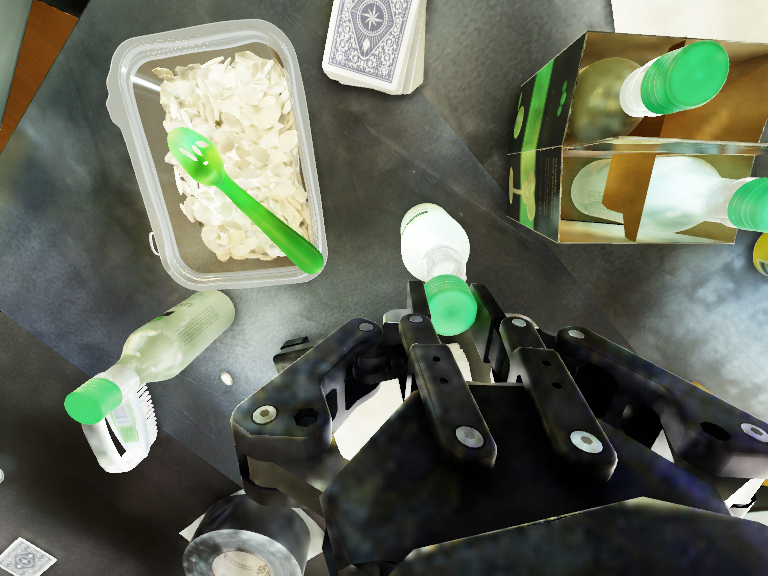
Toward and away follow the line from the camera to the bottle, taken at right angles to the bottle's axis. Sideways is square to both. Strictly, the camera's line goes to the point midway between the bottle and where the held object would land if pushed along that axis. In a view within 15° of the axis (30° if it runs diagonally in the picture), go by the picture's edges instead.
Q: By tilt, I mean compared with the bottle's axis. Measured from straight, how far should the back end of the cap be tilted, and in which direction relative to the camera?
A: 5°, toward the camera
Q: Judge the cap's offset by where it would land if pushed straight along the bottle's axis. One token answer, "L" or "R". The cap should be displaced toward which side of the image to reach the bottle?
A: R
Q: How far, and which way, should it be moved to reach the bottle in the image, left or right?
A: 4.9 mm right
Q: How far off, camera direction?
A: 4.0 mm too far from the camera.
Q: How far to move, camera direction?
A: 4.0 mm toward the camera.
